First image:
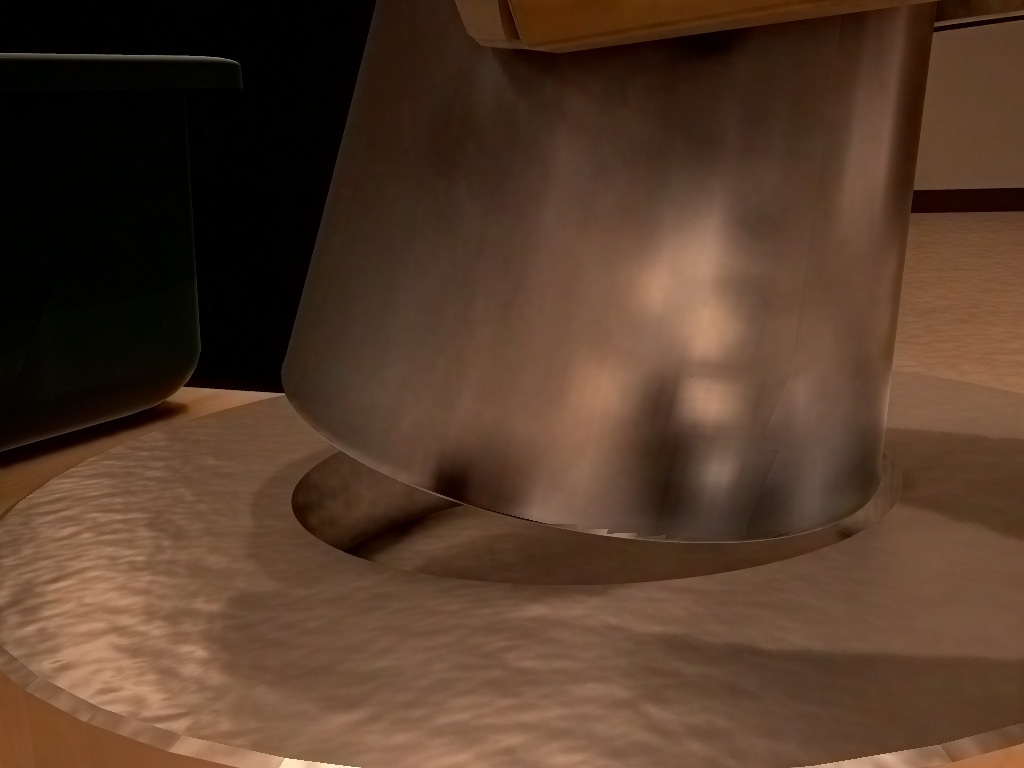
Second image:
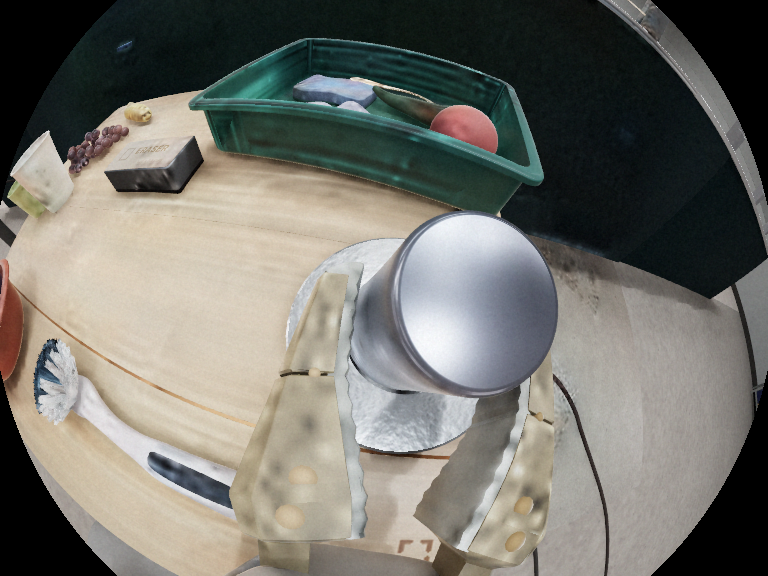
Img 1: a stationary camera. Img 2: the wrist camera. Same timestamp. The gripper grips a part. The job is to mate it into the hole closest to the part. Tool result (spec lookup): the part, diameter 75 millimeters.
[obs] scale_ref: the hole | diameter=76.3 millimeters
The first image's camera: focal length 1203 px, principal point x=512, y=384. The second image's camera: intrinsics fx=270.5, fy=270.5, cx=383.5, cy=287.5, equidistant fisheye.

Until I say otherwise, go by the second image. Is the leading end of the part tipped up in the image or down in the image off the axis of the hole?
Up
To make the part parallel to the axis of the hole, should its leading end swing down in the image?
Yes
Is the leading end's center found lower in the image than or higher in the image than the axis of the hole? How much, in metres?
0.0011 m higher
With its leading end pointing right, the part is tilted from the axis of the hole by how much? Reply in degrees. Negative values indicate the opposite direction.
2
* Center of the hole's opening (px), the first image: x=591, y=471
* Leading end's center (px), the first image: x=579, y=408
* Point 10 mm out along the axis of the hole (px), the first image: x=588, y=395
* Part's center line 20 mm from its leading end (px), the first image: x=608, y=255
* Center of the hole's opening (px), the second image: x=405, y=334
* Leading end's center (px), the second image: x=407, y=328
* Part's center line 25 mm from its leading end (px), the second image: x=416, y=325
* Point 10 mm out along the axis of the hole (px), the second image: x=408, y=329
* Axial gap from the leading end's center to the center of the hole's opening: 0.0084 m
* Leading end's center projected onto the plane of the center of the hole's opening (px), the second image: x=404, y=332
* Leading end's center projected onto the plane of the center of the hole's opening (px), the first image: x=582, y=472
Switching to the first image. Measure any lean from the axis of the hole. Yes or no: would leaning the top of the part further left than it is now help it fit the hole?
yes
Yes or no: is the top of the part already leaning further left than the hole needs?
no
